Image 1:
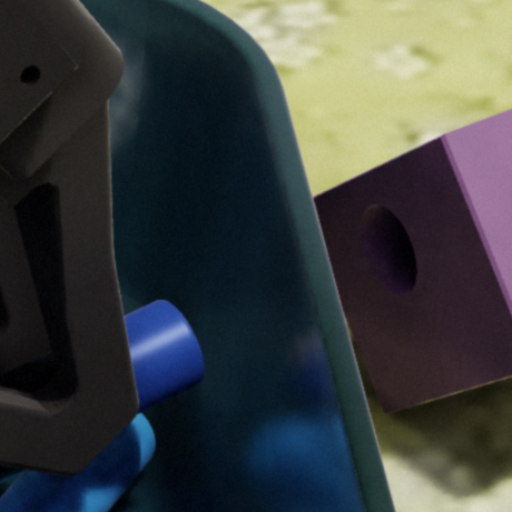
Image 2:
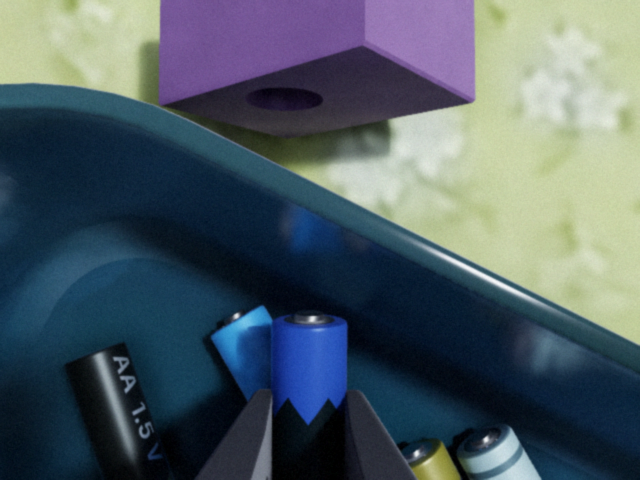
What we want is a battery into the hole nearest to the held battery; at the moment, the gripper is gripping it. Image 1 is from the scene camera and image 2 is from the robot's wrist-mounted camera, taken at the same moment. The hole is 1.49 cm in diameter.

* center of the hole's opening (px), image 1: x=388, y=250
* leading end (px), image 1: x=189, y=336
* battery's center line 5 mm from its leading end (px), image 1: x=160, y=350
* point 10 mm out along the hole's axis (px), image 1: x=336, y=270
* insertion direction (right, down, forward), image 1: [0.83, -0.33, 0.46]
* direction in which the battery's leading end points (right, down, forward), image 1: [0.83, -0.41, 0.39]
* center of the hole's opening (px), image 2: x=284, y=100
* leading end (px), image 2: x=309, y=312
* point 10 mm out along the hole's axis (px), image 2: x=283, y=151
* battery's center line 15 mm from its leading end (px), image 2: x=308, y=393
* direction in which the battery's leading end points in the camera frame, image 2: [0.01, -1.00, -0.05]
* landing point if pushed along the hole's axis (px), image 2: x=309, y=95
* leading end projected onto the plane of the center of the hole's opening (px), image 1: x=407, y=250

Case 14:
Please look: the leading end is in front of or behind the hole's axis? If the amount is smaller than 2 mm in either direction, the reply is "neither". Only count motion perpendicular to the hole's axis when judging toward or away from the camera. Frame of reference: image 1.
in front

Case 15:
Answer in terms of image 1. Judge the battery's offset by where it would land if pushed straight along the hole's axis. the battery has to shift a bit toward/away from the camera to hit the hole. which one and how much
away, 5.5 mm

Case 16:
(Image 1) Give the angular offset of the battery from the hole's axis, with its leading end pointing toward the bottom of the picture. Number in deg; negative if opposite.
-4

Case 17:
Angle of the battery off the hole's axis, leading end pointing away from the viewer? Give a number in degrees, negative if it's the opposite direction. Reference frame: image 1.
-4

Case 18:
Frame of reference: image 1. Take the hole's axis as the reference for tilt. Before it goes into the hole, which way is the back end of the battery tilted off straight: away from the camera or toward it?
The back end is tilted 4° away from the camera.
